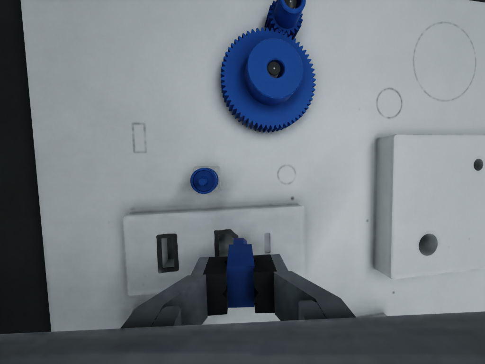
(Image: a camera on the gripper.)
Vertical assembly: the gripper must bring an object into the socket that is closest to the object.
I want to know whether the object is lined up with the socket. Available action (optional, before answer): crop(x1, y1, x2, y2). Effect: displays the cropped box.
crop(180, 200, 280, 300)
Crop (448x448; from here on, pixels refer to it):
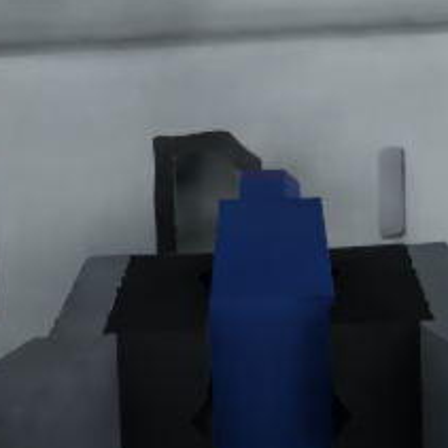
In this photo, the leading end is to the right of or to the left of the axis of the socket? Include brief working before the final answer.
Leading end at [270, 226], socket at [209, 213]
Gap along the axis ≈ 9.0 mm
Pushed straight in, it lands at [263, 197]
Its miss has a component of 55.9 px right
Scale that way ≈ 6.86 px/mm
Offset = 55.9 / 6.86 = 8.1 mm
Final answer: Right
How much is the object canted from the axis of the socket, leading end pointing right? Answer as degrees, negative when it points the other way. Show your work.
Leading end at [270, 226]
20 mm back along its center line: [272, 339]
If it were straight, that would be at [291, 314]
The difference has a component of 23.0 px left
At about 9.33 px/mm, that's 23.0 / 9.33 = 2.5 mm
Its tail end leans asin(2.5 / 20) = 7° that way, so its leading end points right
Final answer: 7
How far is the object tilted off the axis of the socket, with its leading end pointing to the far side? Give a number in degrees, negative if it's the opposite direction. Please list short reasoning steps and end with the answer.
Leading end at [270, 226]
20 mm back along its center line: [272, 339]
If it were straight, that would be at [291, 314]
The difference has a component of 21.8 px to the far side
At about 8.91 px/mm, that's 21.8 / 8.91 = 2.4 mm
Its tail end leans asin(2.4 / 20) = 7° that way, so its leading end points to the near side
Final answer: -7
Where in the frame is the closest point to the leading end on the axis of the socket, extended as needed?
[211, 243]
